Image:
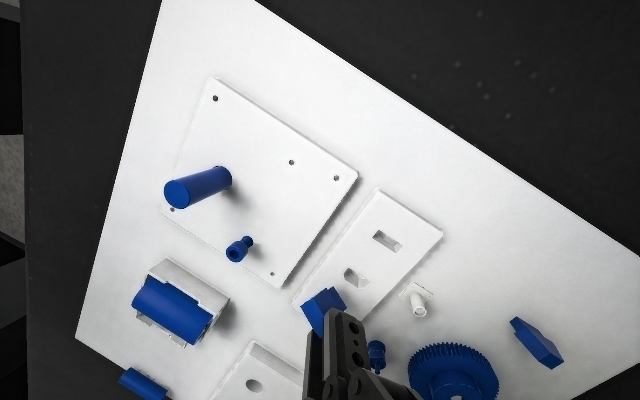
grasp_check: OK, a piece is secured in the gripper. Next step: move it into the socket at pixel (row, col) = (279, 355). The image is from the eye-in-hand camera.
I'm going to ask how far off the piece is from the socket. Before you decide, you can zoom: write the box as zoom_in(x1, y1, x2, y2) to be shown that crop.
zoom_in(270, 230, 390, 350)
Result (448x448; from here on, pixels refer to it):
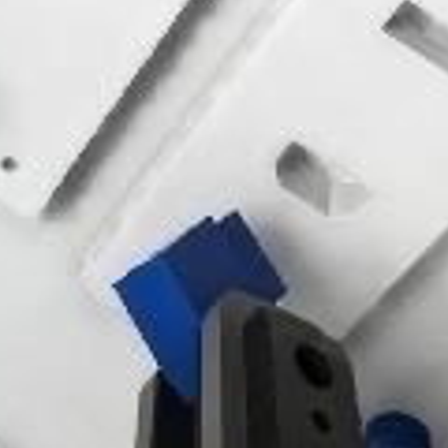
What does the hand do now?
Swing the piece's rear end 21° right and 11° away from the camera, pivoting on its leading end. Shift the piece 11.6 mm right and 8.3 mm toward the camera. Then push it straight in.
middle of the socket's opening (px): [319, 185]
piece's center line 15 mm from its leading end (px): [206, 296]
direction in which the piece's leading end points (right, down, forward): [0.51, -0.06, 0.86]
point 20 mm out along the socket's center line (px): [314, 258]
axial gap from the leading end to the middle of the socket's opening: 13.5 mm
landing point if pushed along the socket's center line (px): [255, 210]
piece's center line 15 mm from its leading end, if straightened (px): [236, 321]
